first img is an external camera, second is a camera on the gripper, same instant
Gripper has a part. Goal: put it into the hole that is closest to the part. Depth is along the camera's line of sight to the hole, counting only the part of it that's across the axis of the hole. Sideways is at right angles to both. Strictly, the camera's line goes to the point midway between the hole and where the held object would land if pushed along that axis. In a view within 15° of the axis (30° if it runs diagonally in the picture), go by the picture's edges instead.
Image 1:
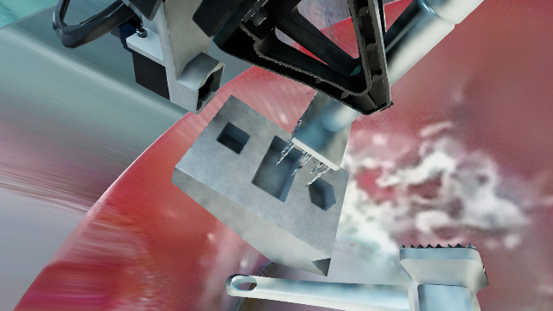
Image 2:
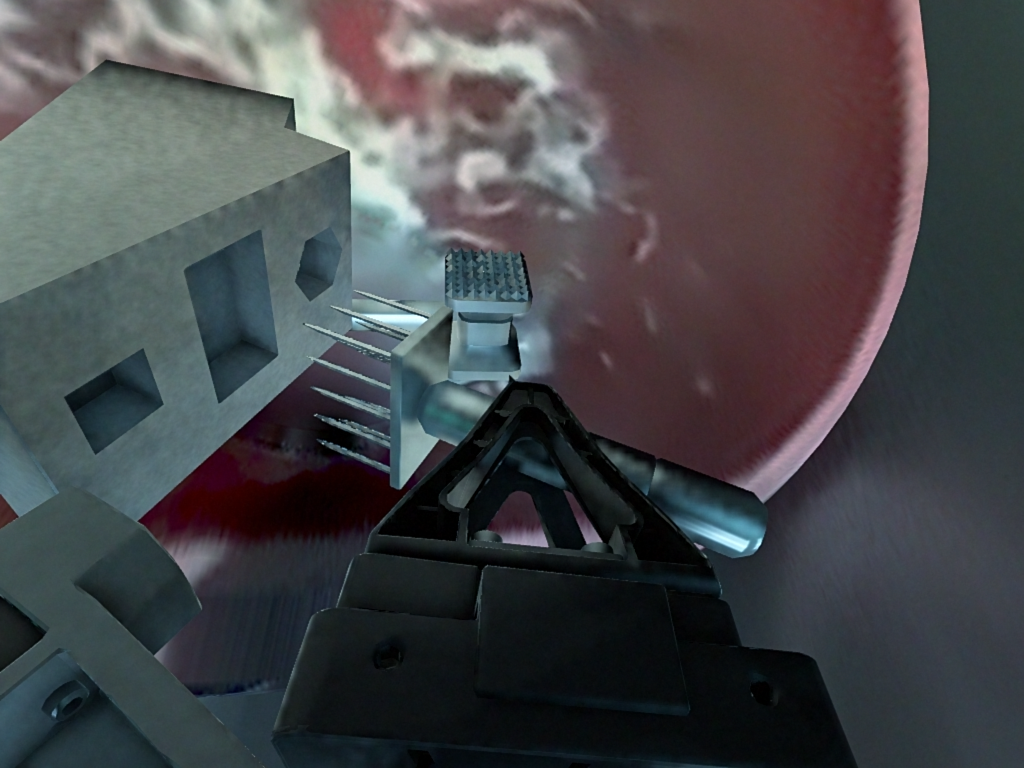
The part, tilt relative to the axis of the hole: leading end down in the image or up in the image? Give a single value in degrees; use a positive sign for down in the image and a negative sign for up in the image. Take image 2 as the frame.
+1

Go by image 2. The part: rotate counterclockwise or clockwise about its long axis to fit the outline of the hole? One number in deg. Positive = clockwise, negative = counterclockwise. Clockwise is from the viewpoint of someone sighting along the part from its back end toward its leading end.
-3

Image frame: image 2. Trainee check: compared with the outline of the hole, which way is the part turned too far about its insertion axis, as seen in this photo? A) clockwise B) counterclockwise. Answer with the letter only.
A

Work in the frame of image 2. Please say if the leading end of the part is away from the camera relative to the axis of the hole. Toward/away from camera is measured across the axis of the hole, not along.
yes

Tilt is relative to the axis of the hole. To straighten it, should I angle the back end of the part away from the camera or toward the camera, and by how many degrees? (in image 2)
Away from the camera, 5 degrees

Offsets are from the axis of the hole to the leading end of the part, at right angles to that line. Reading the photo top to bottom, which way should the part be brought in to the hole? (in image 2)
Toward the top

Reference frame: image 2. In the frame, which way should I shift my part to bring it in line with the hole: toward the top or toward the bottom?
top
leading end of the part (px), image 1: (300, 152)
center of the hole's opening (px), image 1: (279, 166)
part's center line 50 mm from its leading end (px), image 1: (345, 105)
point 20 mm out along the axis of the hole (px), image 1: (291, 156)
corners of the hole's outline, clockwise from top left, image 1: (275, 134), (303, 153), (284, 203), (250, 182)
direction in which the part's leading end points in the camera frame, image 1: [-0.42, 0.51, 0.75]
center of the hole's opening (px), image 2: (239, 319)
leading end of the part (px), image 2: (334, 367)
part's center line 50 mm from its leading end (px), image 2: (472, 420)
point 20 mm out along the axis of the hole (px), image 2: (292, 341)
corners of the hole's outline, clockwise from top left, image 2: (183, 269), (261, 228), (278, 355), (218, 404)
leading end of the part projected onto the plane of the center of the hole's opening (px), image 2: (243, 330)
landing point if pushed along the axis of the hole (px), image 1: (278, 171)
